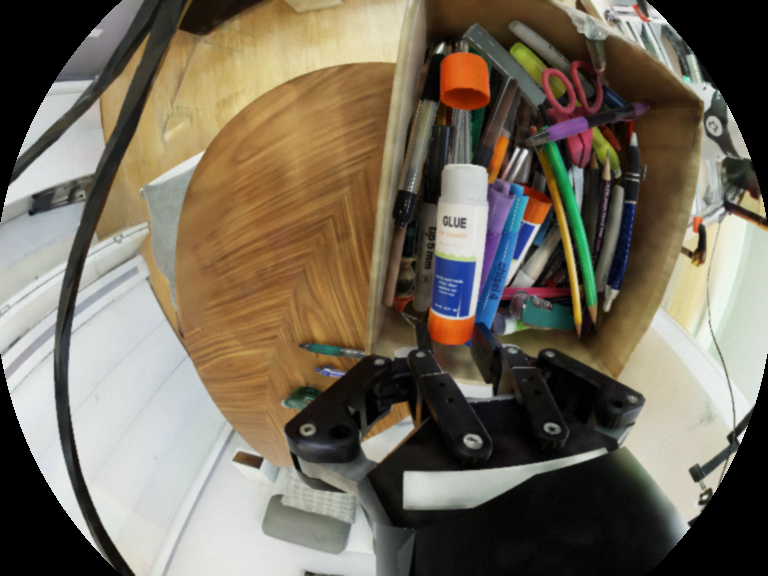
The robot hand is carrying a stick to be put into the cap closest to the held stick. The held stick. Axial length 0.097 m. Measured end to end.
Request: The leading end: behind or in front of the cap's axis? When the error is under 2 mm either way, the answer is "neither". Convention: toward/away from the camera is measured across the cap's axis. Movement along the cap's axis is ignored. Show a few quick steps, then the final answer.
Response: Leading end at (465, 166), cap at (465, 99)
Gap along the axis ≈ 40.8 mm
Pushed straight in, it lands at (464, 99)
Its miss has a component of 0.3 px away from the viewer
Scale that way ≈ 0.86 px/mm
Offset = 0.3 / 0.86 = 0.3 mm
So: neither
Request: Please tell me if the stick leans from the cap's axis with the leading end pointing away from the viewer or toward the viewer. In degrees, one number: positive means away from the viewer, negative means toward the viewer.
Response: -8
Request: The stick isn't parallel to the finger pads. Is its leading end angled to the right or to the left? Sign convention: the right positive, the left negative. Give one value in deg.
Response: 1
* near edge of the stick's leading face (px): (465, 163)
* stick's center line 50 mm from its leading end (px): (460, 259)
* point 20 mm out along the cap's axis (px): (465, 130)
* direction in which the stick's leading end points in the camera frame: [0.01, -0.95, -0.32]
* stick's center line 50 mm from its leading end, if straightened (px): (460, 261)
